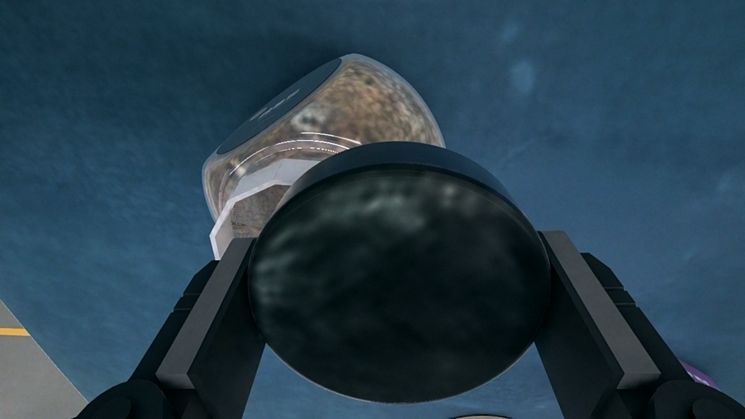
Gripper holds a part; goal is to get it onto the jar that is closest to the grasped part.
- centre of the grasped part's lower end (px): (395, 266)
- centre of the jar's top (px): (306, 260)
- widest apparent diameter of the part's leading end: 262 px
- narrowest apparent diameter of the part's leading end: 215 px
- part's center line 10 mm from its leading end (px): (395, 293)
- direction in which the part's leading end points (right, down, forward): [0.04, -0.46, 0.89]
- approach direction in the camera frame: [0.03, -0.56, 0.82]
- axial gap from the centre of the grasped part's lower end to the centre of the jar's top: 14.5 mm
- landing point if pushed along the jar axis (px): (394, 230)
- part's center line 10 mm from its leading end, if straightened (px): (395, 297)
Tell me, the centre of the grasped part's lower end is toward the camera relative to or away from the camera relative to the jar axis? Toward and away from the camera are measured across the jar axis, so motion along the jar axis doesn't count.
toward
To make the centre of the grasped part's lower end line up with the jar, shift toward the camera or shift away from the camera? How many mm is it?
15.8 mm away
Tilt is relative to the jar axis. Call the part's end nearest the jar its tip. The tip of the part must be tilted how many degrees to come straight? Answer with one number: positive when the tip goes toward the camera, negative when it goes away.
+7.0°
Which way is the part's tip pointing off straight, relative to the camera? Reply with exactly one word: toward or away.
away
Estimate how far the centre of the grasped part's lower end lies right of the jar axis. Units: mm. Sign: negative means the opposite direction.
+23.9
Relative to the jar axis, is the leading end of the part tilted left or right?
right
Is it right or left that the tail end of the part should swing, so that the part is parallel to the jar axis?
right
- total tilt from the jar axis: 7.2 degrees
